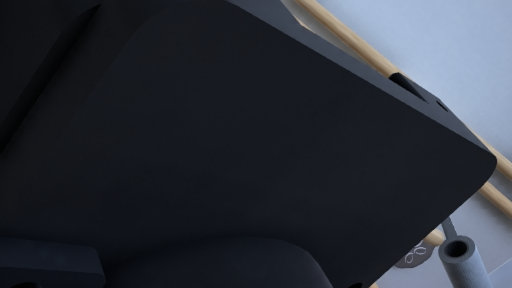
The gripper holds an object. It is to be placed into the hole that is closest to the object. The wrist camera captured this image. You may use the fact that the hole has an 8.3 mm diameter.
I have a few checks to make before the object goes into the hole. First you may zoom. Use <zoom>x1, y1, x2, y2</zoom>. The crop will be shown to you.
<zoom>390, 180, 490, 280</zoom>
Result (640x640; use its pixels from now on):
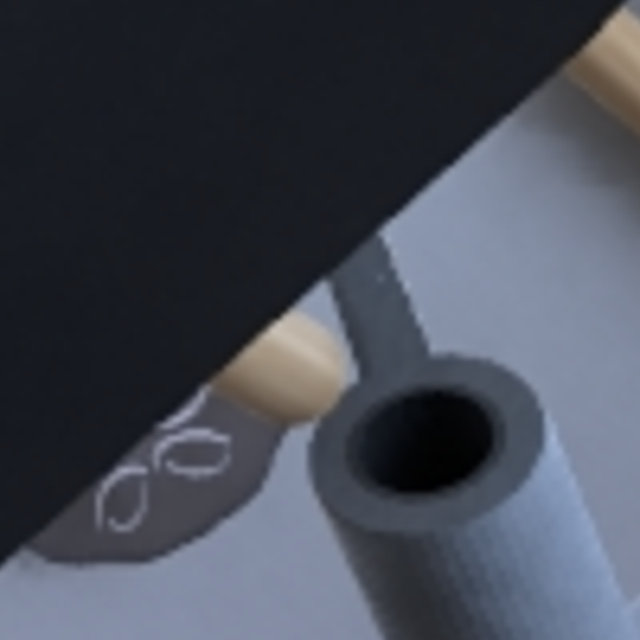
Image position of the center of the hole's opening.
(425, 442)
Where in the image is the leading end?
(305, 380)
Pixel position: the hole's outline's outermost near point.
(446, 489)
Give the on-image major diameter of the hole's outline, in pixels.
139 px
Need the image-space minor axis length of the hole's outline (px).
100 px
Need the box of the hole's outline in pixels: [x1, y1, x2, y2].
[358, 391, 493, 494]
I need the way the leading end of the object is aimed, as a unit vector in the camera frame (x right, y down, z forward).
[0.74, 0.43, 0.52]
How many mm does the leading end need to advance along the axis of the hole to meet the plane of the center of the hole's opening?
4 mm
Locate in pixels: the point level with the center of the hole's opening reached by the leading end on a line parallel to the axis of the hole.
(325, 424)
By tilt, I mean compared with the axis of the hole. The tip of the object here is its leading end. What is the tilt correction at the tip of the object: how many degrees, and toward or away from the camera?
13° toward the camera
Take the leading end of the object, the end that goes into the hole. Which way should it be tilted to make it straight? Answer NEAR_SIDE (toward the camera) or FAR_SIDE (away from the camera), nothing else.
NEAR_SIDE
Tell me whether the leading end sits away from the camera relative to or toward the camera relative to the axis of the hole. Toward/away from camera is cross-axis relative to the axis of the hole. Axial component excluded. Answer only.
Away
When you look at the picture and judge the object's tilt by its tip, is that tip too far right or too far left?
The tip is too far right.
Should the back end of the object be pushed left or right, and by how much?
Right, 22°
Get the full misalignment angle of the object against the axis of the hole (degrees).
25 degrees
